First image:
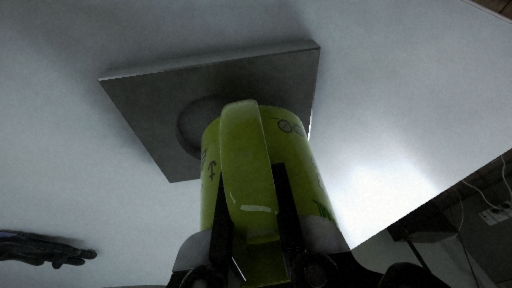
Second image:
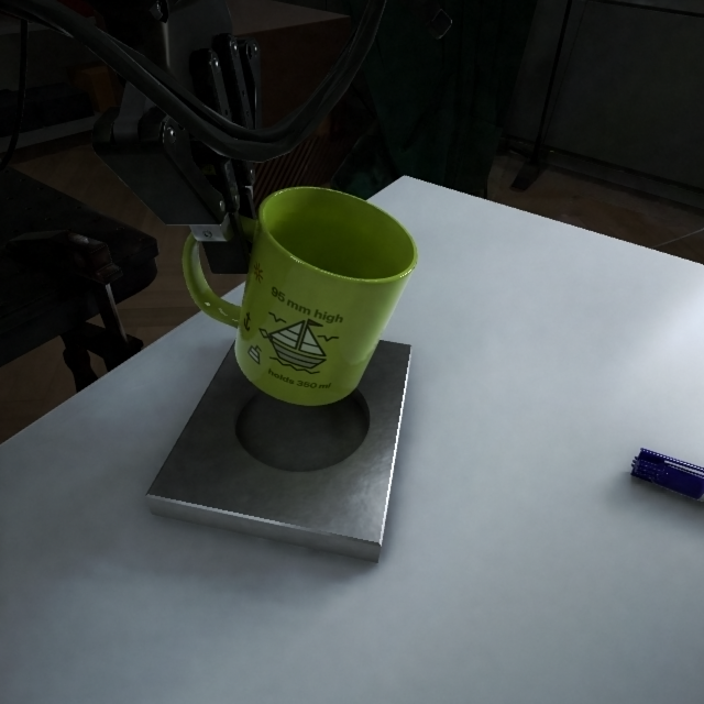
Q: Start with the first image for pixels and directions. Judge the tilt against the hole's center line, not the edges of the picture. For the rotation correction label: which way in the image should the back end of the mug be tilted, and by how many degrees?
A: Left, 2°
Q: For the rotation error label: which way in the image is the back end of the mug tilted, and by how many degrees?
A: Right, 2°
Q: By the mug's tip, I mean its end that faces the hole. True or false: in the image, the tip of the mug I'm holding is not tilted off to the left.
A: False
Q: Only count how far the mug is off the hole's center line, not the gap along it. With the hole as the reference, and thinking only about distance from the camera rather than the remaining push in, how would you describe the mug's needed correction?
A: Further from the camera
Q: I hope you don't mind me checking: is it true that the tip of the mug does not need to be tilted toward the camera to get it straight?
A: Yes
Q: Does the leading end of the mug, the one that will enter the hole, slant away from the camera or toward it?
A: toward
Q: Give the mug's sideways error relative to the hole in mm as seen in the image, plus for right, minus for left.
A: +26.9 mm
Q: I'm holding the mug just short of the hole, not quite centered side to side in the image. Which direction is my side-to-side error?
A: Rightward.
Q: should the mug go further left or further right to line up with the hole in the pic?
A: further left
